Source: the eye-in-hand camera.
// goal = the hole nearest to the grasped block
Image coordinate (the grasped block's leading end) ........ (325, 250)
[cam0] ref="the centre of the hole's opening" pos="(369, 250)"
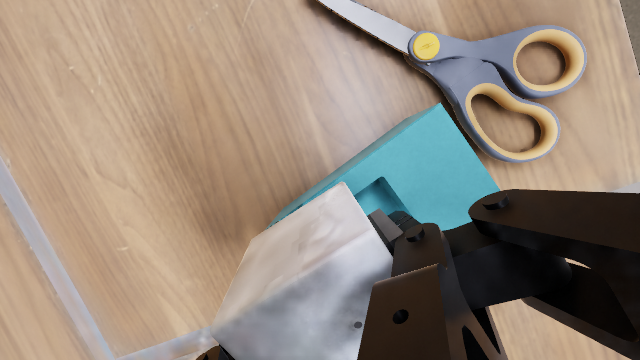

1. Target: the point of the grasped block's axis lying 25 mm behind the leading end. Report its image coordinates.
(330, 283)
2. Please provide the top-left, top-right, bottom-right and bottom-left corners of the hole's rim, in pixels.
(294, 238), (382, 175), (445, 262), (356, 319)
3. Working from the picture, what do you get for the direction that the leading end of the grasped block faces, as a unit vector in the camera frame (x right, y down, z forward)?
[-0.06, -0.24, 0.97]
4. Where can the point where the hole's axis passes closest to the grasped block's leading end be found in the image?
(371, 255)
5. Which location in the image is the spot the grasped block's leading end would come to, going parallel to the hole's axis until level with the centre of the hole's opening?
(326, 245)
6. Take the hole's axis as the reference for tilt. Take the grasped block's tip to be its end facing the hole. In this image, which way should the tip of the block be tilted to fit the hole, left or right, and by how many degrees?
Right, 4 degrees
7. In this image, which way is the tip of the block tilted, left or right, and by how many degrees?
Left, 4 degrees
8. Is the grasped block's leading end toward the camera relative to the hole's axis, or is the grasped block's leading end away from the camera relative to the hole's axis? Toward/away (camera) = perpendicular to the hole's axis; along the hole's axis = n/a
toward
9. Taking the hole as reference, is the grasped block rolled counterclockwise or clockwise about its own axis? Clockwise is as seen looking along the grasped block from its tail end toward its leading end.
clockwise
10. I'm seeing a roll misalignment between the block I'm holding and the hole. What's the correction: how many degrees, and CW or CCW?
4° CCW
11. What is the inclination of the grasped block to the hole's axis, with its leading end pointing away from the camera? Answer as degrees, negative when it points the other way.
-8
